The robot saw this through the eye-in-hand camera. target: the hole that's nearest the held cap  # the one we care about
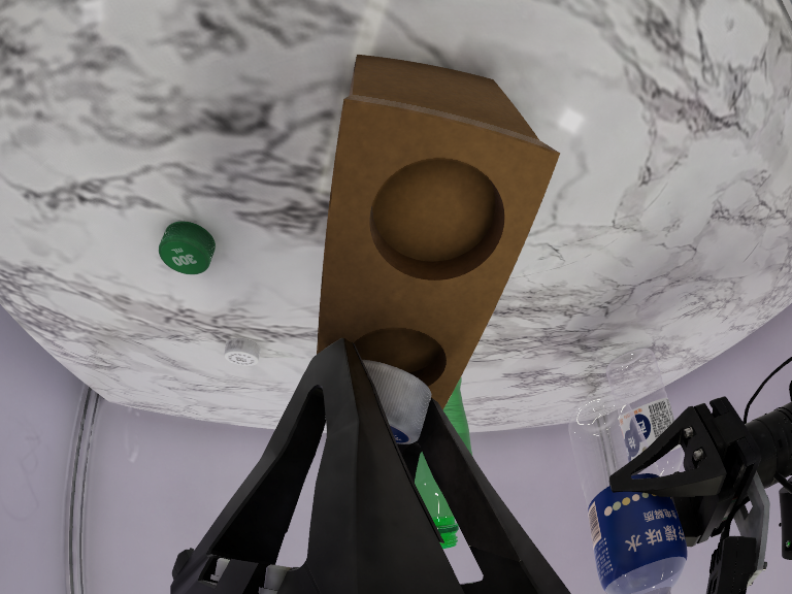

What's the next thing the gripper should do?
Swing the held cap's back end 15° right and 16° toward the camera, pivoting on its leading end. Move the held cap 0.36 cm right and 0.28 cm toward the camera. Then slide it straight in.
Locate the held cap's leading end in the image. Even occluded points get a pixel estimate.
(384, 383)
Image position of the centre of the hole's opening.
(396, 364)
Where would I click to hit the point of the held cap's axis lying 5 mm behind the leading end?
(379, 398)
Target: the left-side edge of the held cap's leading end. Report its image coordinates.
(339, 370)
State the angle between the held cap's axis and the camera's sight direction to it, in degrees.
69°
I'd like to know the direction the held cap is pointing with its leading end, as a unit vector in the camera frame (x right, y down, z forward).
[0.28, -0.77, 0.58]
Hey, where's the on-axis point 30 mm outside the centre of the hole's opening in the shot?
(395, 447)
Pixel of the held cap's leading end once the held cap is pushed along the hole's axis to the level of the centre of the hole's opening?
(384, 369)
